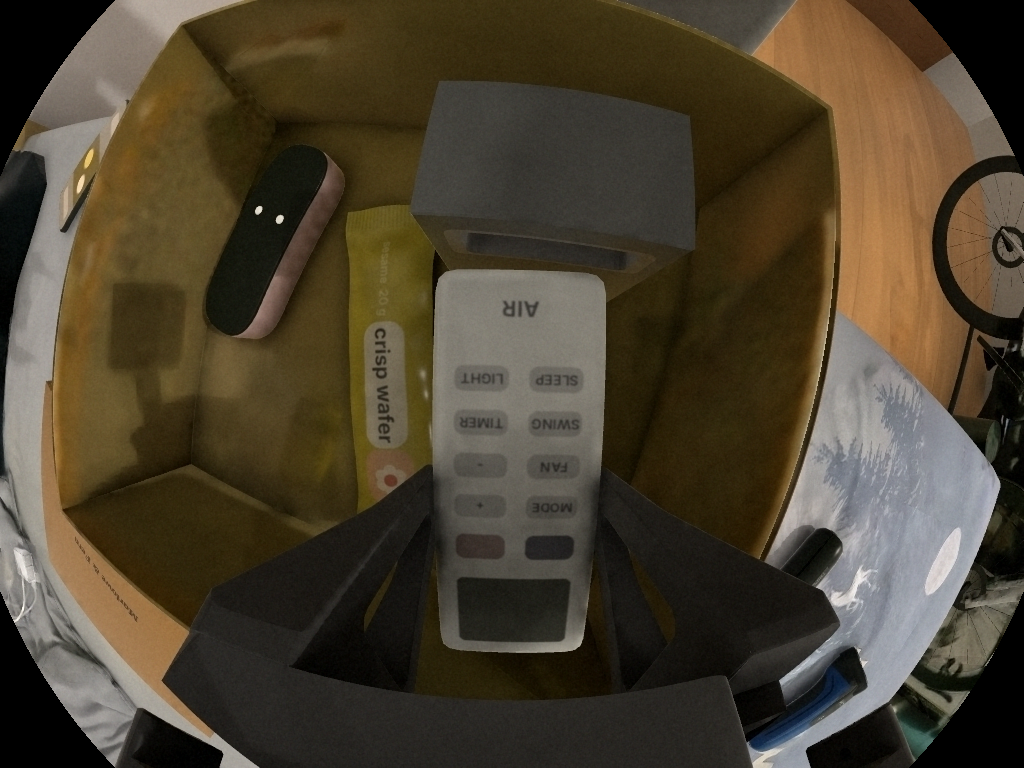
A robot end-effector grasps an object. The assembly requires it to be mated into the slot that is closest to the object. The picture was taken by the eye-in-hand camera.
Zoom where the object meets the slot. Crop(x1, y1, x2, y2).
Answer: crop(210, 130, 790, 710)
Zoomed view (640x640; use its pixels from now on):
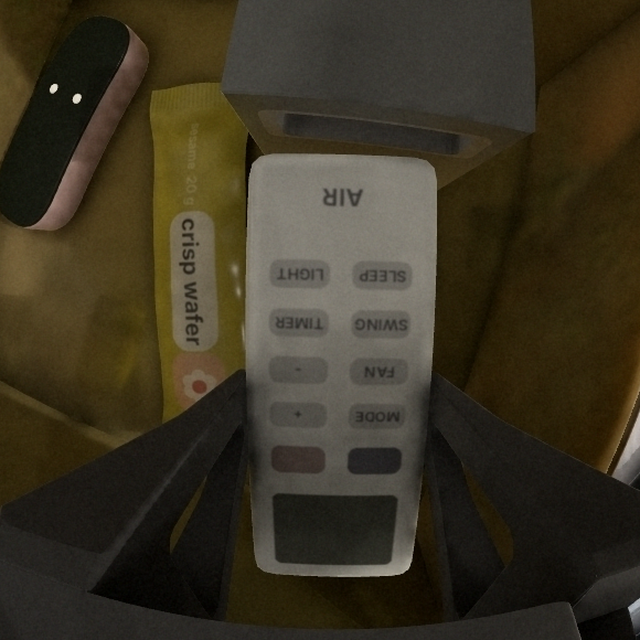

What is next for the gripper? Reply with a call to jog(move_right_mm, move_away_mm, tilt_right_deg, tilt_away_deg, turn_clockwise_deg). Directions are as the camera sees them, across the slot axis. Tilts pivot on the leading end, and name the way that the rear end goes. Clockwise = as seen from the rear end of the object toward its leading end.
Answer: jog(7.3, -1.4, -5, 1, 0)

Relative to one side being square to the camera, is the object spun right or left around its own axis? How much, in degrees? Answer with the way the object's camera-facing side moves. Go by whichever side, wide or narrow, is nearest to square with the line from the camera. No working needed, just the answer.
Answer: right, 1 degree

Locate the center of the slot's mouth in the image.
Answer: (374, 134)

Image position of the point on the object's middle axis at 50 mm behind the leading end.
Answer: (339, 351)

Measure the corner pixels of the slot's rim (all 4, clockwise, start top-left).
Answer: (274, 112), (478, 138), (455, 156), (283, 135)

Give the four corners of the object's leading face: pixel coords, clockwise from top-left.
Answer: (255, 151), (431, 155), (419, 170), (265, 166)

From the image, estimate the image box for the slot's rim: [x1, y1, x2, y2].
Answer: [274, 112, 478, 156]

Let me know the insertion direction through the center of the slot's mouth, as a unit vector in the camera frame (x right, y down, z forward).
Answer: [0.11, -0.99, -0.06]

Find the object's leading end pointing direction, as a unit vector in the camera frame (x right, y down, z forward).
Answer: [0.02, -1.00, -0.04]

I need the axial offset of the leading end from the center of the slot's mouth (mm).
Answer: 7.6 mm

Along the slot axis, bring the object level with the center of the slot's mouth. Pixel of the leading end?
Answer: (346, 132)

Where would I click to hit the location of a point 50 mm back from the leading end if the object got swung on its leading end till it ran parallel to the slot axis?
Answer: (322, 349)

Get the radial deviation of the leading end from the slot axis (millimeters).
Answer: 7.4 mm
